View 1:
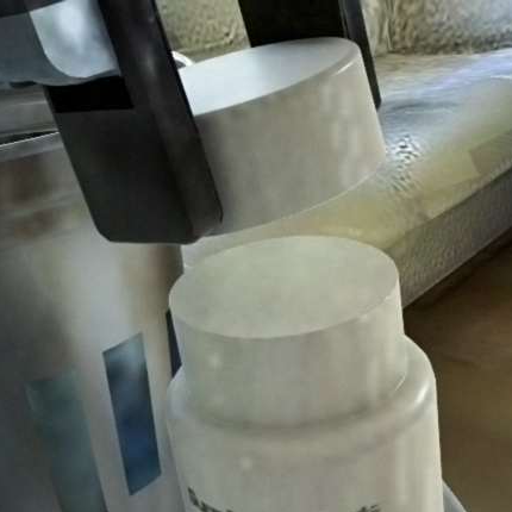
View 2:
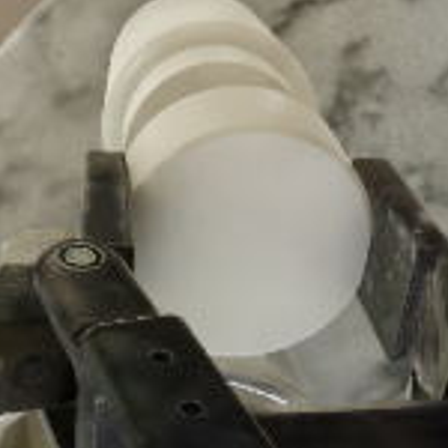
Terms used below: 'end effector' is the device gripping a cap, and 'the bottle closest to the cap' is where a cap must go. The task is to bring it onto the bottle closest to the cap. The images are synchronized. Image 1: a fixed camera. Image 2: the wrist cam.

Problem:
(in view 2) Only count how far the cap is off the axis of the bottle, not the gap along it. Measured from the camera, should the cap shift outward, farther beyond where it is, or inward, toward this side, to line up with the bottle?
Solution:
Inward
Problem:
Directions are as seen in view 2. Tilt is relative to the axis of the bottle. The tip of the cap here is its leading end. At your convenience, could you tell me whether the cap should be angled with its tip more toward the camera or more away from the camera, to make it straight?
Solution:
Away
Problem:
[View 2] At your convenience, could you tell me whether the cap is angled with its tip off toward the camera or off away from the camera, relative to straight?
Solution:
Toward
